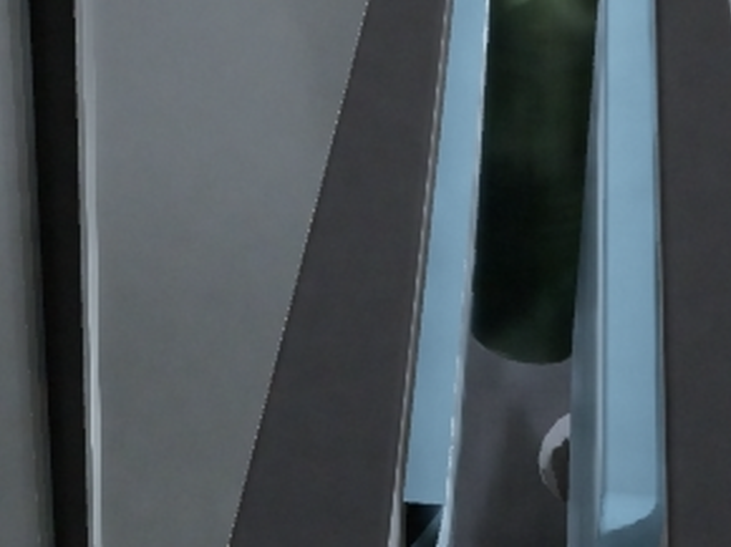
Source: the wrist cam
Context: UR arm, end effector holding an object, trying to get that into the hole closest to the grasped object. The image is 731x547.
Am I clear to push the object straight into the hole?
No. Tilt the object's back end 18 degrees left and 17 degrees to the near side, pivoting on its leading end. Shift the object 3.4 mm right and 3.6 mm to the near side. Then guide it straight in.
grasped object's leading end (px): (524, 351)
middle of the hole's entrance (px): (601, 454)
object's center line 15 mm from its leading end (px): (537, 160)
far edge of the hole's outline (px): (586, 404)
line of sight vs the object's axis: 60 degrees
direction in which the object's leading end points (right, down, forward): [-0.05, 0.96, 0.26]
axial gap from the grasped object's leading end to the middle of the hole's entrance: 8.9 mm
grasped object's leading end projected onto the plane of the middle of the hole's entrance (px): (547, 429)
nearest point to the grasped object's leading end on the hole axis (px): (580, 375)
